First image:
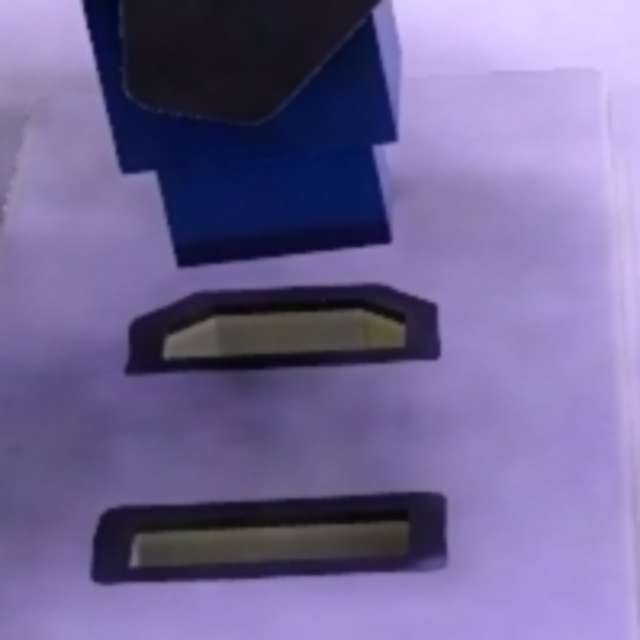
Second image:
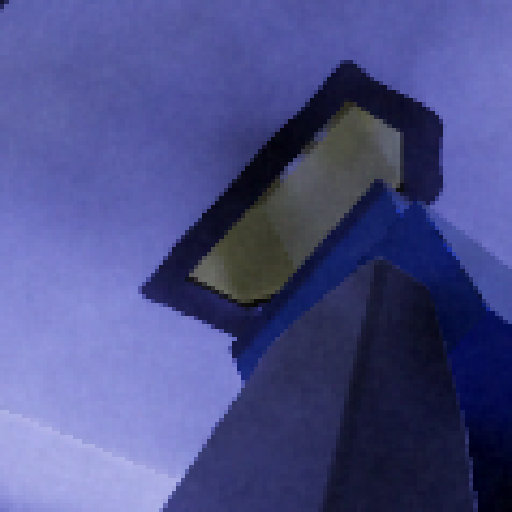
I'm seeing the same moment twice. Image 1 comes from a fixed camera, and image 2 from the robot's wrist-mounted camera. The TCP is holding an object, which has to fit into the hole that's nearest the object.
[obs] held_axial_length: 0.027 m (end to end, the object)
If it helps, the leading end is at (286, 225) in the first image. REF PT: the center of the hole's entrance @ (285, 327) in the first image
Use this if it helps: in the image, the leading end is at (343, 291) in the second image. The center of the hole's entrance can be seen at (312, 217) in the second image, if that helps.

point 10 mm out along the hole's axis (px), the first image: (275, 204)
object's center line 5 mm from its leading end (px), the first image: (275, 171)
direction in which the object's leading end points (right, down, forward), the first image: [0.18, 0.85, 0.49]
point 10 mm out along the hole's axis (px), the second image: (358, 299)
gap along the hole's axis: 0.83 cm
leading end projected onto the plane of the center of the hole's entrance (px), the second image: (306, 224)
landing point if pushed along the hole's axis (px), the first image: (294, 326)
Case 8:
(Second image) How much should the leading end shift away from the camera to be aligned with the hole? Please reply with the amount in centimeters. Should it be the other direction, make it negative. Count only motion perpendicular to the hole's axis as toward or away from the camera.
-0.03
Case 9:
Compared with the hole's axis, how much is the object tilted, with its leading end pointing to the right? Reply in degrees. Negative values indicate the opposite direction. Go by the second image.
0.7
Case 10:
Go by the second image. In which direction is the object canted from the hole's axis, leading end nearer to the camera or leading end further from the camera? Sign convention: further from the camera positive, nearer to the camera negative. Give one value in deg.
14.8
